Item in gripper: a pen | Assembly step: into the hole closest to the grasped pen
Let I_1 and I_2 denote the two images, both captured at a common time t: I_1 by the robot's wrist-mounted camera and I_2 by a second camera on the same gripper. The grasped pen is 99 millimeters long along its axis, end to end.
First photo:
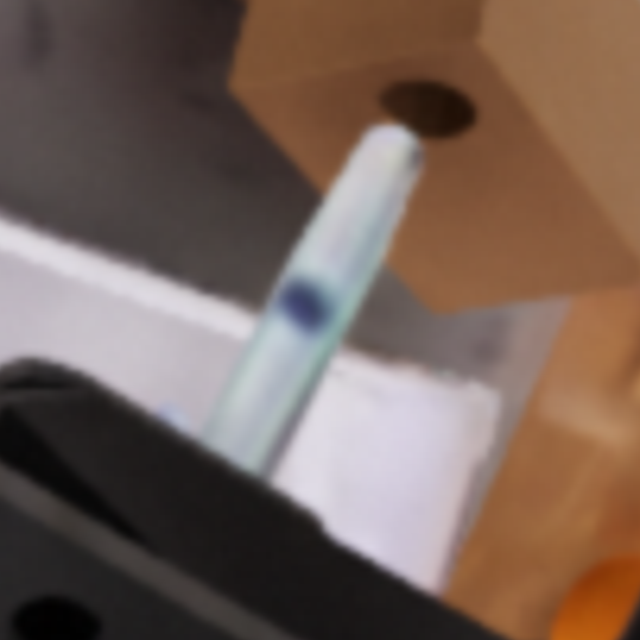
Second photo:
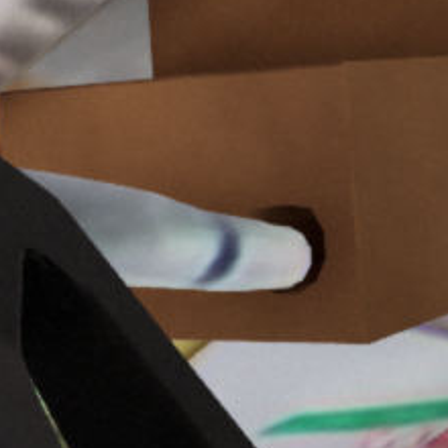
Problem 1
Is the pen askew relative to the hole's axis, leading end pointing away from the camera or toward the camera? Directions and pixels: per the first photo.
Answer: Away
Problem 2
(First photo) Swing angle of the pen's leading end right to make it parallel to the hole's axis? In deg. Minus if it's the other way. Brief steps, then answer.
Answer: Leading end at [399, 138]
30 mm back along its center line: [287, 355]
If it were straight, that would be at [354, 382]
The difference has a component of 70.3 px left
At about 10.16 px/mm, that's 70.3 / 10.16 = 6.9 mm
Its rear end leans asin(6.9 / 30) = 13° that way, so its leading end points right
=> -13
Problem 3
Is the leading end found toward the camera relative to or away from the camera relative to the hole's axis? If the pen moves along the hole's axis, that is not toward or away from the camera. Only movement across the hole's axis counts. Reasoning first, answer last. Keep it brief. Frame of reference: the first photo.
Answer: The first photo: leading end at [399, 138], hole at [425, 110]
The second photo: leading end at [287, 257], hole at [283, 245]
Let g be the gap along the axis, d the offset away from the first photo's camera, and s the offset to the right in the first photo
s ≈ -2.3 mm
In the first photo it looks 3.5 mm out along the axis: 0.82 g + 0.58 d = 3.5
In the second photo it looks 1.4 mm across the axis (down is positive): -0.7 d + 0.72 s = 1.4
Solving: g = 7.4 mm, d = -4.4 mm
=> Toward
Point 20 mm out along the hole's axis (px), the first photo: [398, 261]
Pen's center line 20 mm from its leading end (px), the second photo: [214, 248]
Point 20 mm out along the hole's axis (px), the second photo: [185, 268]
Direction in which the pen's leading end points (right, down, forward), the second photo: [0.40, 0.15, 0.90]
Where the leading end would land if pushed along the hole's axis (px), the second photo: [320, 249]
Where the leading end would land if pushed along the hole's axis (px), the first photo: [409, 83]
